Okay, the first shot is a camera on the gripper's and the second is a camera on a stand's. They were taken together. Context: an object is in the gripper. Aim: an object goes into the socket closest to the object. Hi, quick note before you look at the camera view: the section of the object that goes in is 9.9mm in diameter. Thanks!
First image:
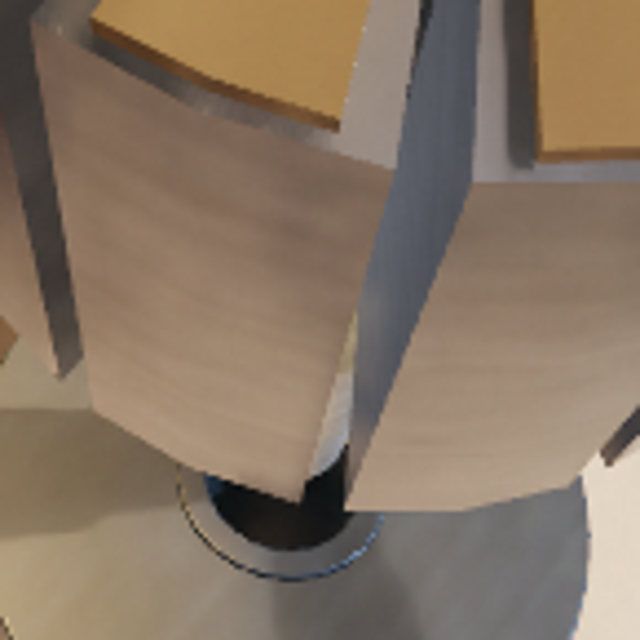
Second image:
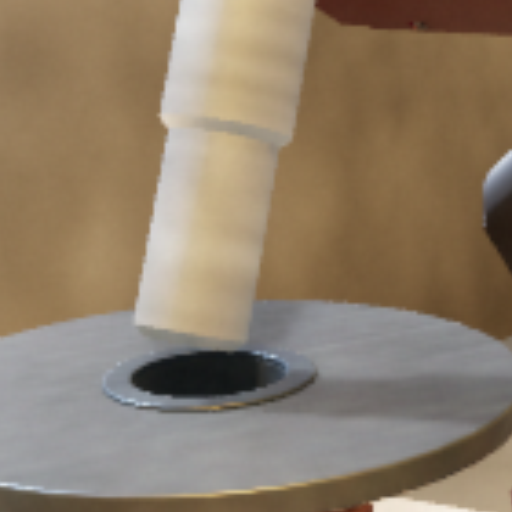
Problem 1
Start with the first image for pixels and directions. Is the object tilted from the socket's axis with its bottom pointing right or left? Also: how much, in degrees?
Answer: 0°
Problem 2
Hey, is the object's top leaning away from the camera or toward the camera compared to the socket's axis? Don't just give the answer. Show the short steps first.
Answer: If it were straight, the object would be seen about 33° from end-on
It's seen about 14° from end-on
Its top leans 33 - 14 = 19° toward the camera, so its bottom points away from the camera
Final answer: Toward
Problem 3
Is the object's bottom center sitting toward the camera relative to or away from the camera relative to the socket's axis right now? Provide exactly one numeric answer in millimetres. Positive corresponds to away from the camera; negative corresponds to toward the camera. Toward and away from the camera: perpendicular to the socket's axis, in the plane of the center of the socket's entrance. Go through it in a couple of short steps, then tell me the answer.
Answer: The first image: bottom at (291, 425), socket at (282, 476)
The second image: bottom at (188, 344), socket at (209, 372)
Let g be the gap along the axis, d the offset away from the first image's camera, and s the offset to the right in the first image
s ≈ -0.5 mm
In the first image it looks 4.4 mm out along the axis: 0.52 g + 0.85 d = 4.4
In the second image it looks 2.5 mm out along the axis: 0.96 g - 0.21 d + 0.19 s = 2.5
Solving: g = 3.4 mm, d = 3.1 mm
Final answer: +3.1
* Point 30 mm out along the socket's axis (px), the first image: (337, 270)
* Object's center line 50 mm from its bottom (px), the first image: (333, 235)
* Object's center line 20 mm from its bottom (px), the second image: (228, 116)
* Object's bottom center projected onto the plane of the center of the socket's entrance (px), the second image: (190, 382)
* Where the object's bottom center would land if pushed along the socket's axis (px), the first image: (285, 445)
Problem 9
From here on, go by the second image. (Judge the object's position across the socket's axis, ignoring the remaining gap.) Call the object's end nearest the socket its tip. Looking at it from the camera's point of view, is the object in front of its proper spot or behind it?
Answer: front
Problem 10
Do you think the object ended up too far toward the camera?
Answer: Yes
